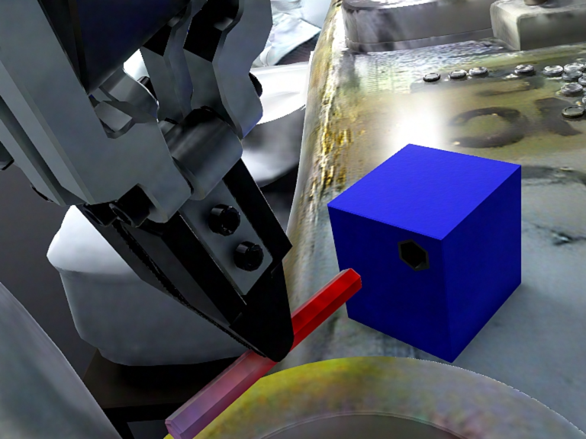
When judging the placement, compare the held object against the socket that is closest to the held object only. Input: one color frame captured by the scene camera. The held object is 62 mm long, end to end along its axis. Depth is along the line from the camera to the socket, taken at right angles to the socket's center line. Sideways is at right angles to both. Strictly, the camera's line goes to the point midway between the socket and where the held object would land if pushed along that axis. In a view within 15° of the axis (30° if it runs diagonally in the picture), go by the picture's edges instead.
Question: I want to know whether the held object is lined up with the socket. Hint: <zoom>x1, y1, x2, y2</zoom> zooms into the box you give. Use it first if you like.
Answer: <zoom>250, 170, 440, 360</zoom>
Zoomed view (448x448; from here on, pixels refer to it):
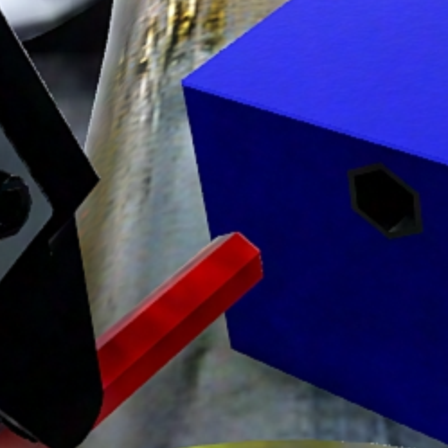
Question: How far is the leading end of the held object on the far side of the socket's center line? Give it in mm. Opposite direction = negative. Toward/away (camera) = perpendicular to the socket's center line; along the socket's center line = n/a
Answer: +6.8
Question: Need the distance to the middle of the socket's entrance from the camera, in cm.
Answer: 17.4 cm
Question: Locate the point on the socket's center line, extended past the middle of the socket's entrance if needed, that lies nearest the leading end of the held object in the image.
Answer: (307,272)
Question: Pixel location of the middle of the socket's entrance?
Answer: (384,201)
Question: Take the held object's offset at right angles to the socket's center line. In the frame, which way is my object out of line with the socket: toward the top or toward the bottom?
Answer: top
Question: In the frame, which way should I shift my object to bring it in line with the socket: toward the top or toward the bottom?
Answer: bottom
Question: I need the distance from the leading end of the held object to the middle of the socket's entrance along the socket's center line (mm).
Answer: 15.0 mm
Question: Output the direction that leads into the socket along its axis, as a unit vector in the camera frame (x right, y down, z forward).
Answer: [0.67, -0.49, 0.56]
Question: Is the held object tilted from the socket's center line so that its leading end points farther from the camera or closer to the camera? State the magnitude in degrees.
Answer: farther, 1.6 deg
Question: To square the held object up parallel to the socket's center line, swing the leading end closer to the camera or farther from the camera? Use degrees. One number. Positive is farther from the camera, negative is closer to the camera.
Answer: -1.6
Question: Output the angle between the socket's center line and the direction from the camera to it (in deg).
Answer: 49.9 deg
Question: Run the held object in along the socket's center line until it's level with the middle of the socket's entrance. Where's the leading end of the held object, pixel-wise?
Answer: (320,186)
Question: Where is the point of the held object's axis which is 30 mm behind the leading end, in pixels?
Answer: (65,409)
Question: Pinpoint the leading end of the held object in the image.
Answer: (243,254)
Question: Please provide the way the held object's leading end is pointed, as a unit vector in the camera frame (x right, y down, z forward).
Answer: [0.66, -0.48, 0.58]
